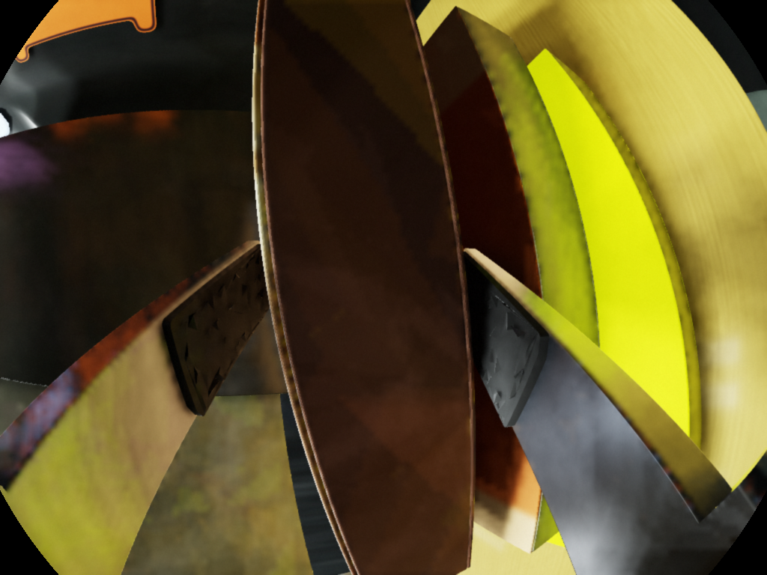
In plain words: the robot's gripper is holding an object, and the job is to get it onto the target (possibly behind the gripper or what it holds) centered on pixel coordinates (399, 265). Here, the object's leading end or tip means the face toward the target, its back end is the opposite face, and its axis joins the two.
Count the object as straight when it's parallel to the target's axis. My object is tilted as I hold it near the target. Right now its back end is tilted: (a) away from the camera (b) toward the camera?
a
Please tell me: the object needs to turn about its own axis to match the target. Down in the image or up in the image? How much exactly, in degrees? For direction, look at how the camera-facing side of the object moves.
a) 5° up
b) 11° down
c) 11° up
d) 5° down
c
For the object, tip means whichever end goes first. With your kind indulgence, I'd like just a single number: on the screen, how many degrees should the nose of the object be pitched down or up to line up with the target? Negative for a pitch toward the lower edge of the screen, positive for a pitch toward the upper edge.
-10°
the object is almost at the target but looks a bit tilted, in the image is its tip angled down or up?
its tip is angled up.
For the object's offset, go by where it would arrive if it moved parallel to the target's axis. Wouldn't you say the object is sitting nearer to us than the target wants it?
Yes
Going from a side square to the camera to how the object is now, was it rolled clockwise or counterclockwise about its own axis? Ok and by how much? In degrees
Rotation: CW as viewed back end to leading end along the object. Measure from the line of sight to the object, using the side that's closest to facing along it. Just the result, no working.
counterclockwise, 9°
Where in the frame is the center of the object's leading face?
(347, 217)
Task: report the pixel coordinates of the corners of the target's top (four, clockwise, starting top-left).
(455, 4), (530, 555), (358, 438), (346, 159)
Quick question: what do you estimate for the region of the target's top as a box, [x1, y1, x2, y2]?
[346, 4, 530, 555]
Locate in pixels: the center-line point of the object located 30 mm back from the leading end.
(283, 224)
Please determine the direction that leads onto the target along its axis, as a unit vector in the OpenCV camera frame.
[0.91, 0.01, 0.42]
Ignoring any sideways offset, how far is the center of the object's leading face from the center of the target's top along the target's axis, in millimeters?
32.2 mm
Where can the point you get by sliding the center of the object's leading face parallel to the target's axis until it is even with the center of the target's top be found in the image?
(406, 223)
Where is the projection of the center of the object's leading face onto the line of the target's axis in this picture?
(341, 262)
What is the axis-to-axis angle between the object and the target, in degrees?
10°
